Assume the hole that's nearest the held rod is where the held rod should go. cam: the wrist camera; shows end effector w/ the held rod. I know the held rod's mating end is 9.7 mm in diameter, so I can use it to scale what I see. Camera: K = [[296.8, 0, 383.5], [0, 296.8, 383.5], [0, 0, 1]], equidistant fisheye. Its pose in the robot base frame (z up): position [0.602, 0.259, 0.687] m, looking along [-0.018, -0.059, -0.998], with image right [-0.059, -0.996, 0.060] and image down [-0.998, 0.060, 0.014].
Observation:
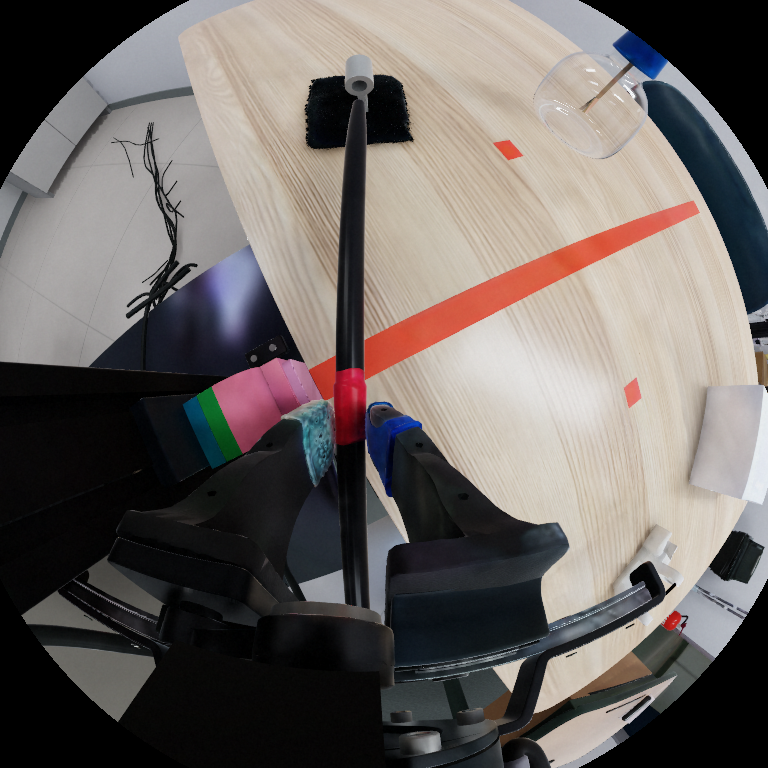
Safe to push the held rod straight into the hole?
No. Swing the held rod's rear end 3 degrees to the right and 3 degrees further from the camera, pivoting on its leading end. Move the held rod 0.6 mm to the right. Then push it straight in.

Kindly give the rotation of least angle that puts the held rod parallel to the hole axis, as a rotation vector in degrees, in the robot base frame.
[0, -3, 3]

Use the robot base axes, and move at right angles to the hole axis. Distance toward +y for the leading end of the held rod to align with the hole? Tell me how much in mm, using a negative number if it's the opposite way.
-0.6

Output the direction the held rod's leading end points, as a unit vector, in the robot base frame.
[1.00, -0.05, -0.06]

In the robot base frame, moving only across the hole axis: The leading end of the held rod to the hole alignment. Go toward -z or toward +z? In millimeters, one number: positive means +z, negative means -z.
0.1

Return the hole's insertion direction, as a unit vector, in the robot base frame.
[1.00, 0.00, 0.00]

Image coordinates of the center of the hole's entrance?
(359, 86)

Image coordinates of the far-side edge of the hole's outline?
(359, 91)

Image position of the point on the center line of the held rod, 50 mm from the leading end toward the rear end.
(355, 147)

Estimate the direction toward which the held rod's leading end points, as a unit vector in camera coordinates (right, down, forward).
[-0.01, -1.00, 0.04]

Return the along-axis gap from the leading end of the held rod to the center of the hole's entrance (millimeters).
21.2 mm

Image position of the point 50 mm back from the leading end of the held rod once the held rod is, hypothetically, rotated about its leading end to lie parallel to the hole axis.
(360, 150)

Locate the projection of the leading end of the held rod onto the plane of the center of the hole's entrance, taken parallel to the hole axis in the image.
(358, 86)
